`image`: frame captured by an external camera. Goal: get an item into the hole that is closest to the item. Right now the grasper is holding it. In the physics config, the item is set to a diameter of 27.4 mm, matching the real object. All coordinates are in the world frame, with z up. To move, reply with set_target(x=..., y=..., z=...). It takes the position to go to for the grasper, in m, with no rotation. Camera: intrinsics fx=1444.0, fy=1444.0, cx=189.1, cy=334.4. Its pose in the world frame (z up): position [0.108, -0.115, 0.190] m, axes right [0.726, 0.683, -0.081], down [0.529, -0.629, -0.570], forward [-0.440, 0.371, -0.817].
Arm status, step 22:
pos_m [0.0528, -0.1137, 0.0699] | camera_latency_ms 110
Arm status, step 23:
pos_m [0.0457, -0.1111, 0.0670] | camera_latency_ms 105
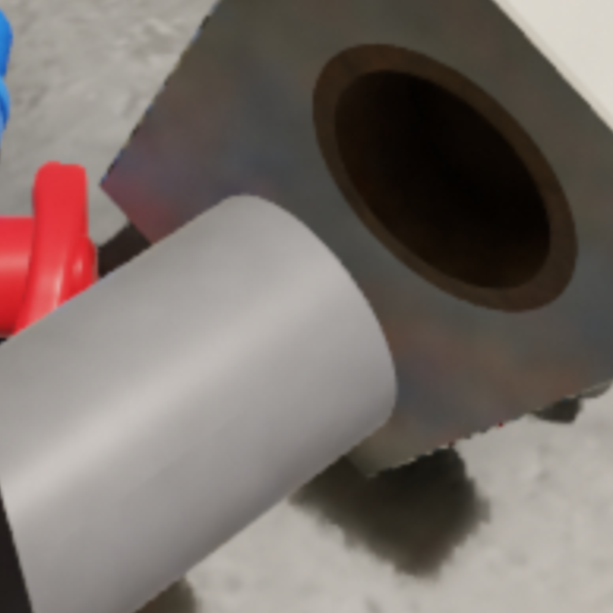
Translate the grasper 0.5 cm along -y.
set_target(x=0.0457, y=-0.1161, z=0.0670)
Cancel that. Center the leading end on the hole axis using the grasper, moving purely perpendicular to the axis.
set_target(x=0.0461, y=-0.1111, z=0.0679)
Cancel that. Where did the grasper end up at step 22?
[0.0528, -0.1137, 0.0699]
